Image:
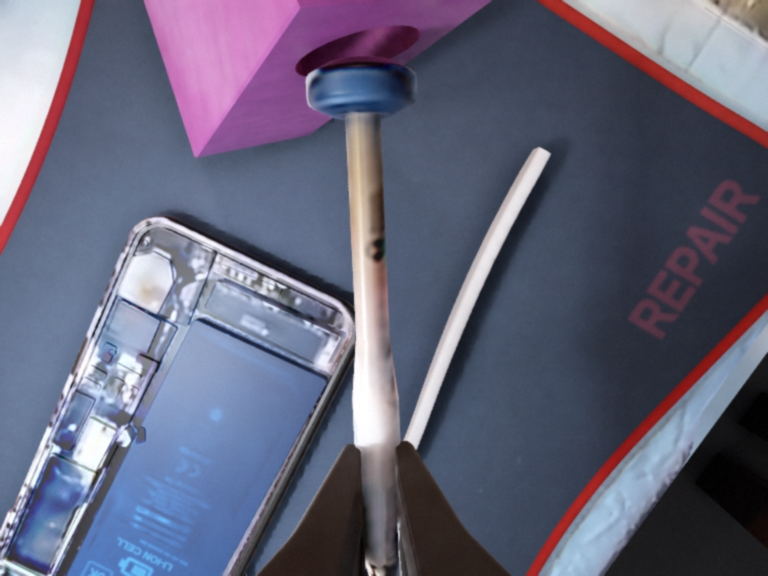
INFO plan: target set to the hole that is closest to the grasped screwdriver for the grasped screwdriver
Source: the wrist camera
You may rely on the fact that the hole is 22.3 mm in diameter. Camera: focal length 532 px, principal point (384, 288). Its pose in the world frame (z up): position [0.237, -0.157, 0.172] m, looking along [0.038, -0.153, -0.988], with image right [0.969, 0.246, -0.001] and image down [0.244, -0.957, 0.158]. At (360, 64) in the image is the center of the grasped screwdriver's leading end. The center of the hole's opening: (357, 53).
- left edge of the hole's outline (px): (296, 72)
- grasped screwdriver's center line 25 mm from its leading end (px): (366, 212)
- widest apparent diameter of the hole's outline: 130 px
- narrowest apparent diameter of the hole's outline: 37 px
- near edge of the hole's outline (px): (352, 33)
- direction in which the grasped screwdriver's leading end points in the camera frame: [-0.03, -0.98, -0.17]
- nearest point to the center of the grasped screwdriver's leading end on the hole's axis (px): (361, 66)
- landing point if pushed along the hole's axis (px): (357, 51)

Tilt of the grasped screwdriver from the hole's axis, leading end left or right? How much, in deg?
14° right

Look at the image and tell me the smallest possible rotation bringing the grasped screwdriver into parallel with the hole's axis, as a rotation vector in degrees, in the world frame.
[-1, 0, 14]

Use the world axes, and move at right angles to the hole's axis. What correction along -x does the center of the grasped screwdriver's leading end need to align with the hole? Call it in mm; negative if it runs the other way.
0.0

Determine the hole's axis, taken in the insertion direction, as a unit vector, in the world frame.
[-0.50, 0.87, 0.00]

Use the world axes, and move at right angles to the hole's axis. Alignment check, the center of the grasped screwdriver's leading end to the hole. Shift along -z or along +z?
-z
